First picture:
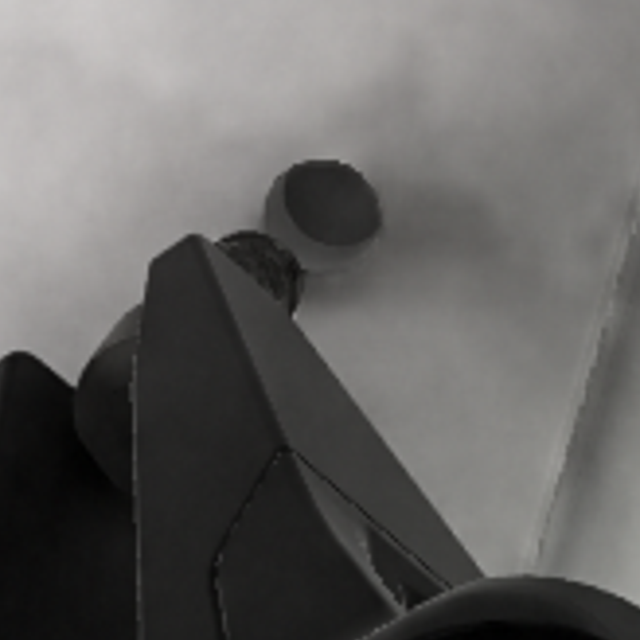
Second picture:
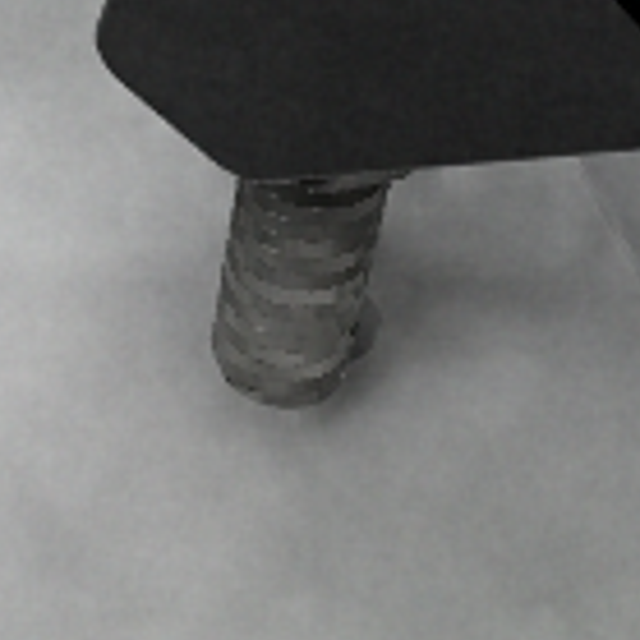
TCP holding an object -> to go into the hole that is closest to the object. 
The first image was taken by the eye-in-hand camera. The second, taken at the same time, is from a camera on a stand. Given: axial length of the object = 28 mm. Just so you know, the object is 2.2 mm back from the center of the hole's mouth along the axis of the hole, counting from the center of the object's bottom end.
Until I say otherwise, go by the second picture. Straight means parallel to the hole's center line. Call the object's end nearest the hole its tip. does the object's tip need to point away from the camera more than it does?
no

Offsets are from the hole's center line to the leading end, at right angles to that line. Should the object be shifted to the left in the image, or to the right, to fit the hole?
It should be shifted to the right.

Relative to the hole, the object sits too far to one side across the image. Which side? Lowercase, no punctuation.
left

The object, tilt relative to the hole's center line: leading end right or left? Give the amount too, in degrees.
1° left

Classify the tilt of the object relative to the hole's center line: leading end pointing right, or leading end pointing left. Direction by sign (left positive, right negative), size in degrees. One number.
1

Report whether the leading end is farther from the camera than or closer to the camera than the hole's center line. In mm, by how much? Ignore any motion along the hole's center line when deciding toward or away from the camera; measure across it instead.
6.7 mm closer
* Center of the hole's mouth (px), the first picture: (322, 216)
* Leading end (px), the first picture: (252, 278)
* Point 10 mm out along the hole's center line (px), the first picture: (303, 244)
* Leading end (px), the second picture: (278, 356)
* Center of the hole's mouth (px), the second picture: (308, 315)
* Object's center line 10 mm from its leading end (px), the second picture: (301, 239)
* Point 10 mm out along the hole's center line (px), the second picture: (329, 188)
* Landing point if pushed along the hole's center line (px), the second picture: (274, 383)
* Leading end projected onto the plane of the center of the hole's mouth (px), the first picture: (257, 272)
